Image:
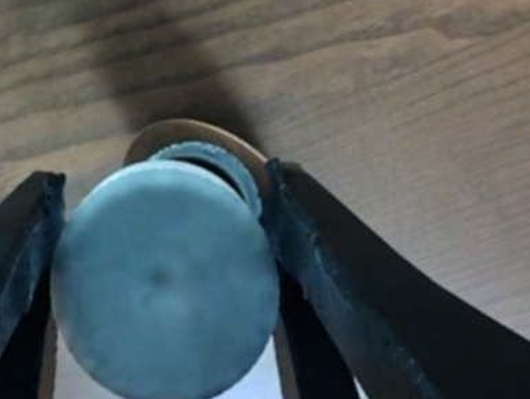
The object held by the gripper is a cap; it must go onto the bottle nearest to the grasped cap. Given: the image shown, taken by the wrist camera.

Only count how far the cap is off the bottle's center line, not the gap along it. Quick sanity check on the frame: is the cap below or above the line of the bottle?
Below
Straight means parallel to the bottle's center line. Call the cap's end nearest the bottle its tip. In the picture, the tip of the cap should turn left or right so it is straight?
right
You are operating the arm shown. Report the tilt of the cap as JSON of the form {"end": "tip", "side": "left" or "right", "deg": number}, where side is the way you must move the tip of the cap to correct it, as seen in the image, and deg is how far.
{"end": "tip", "side": "right", "deg": 7}
